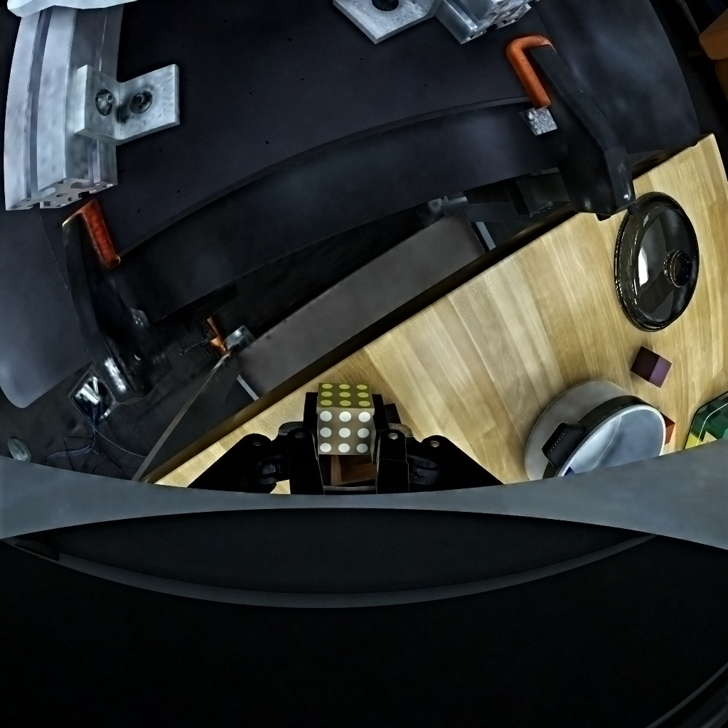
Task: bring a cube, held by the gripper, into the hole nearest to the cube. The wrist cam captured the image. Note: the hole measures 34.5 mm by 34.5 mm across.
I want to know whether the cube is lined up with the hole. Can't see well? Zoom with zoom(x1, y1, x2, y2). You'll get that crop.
zoom(280, 360, 440, 520)
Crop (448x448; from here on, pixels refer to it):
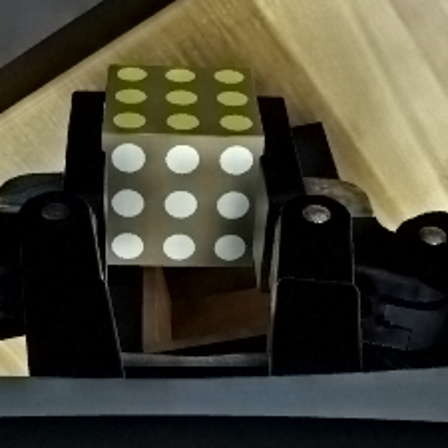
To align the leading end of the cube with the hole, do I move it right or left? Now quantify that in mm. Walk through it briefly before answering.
Leading end at [176, 225], hole at [237, 275]
Gap along the axis ≈ 10.5 mm
Pushed straight in, it lands at [186, 265]
Its miss has a component of 47.6 px left
Scale that way ≈ 4.81 px/mm
Offset = 47.6 / 4.81 = 9.9 mm
Answer: 9.9 mm right
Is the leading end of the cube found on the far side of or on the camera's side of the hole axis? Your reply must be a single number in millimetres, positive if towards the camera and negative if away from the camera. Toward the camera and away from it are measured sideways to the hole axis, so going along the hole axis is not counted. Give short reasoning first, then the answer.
Leading end at [176, 225], hole at [237, 275]
Gap along the axis ≈ 10.5 mm
Pushed straight in, it lands at [186, 265]
Its miss has a component of 21.0 px away from the camera
Scale that way ≈ 2.85 px/mm
Offset = 21.0 / 2.85 = 7.4 mm
Answer: -7.4
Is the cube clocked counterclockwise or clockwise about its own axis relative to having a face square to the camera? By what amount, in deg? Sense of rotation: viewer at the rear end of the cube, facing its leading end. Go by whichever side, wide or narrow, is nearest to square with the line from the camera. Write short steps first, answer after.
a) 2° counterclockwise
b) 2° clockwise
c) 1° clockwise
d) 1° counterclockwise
Across its leading end, its midline runs from [104, 223] to [248, 226]
Square to the camera, that would run from [104, 222] to [248, 227]
So it's rolled about 2° counterclockwise
Answer: a
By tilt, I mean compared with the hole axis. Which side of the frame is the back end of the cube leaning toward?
Right
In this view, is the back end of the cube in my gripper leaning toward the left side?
No
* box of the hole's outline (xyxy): [154, 214, 333, 343]
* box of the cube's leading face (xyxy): [101, 185, 254, 268]
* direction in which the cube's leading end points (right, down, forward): [-0.06, 0.93, 0.37]
